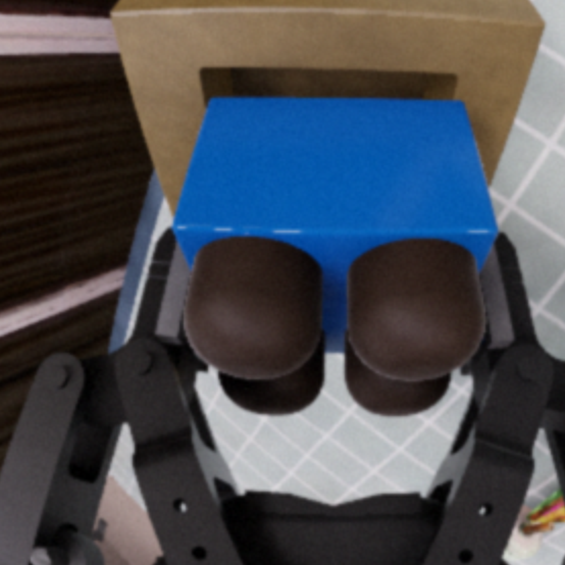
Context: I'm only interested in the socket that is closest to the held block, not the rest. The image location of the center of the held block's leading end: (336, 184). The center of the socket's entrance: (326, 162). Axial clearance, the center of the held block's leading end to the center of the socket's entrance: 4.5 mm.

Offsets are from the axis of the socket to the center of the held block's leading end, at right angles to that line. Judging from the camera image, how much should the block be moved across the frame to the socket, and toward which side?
2.8 mm toward the left
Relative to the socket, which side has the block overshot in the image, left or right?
Right
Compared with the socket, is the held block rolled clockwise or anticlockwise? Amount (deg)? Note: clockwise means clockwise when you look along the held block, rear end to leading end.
Anticlockwise, 1 degree
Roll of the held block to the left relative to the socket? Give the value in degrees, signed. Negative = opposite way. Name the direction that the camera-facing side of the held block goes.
1
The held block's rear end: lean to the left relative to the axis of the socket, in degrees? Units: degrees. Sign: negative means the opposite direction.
0
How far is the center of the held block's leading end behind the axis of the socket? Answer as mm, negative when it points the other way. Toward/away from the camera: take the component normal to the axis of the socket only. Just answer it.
4.1
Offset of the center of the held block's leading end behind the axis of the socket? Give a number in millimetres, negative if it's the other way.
4.1
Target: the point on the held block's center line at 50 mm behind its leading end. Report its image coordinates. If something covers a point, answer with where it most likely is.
(334, 355)
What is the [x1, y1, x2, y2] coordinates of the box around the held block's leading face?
[208, 96, 465, 245]
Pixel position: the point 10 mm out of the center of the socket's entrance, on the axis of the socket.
(325, 189)
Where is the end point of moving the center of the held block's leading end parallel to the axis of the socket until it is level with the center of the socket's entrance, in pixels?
(336, 172)
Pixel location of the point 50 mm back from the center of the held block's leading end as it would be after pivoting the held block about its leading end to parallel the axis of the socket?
(336, 354)
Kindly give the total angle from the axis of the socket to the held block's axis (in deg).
1 degree
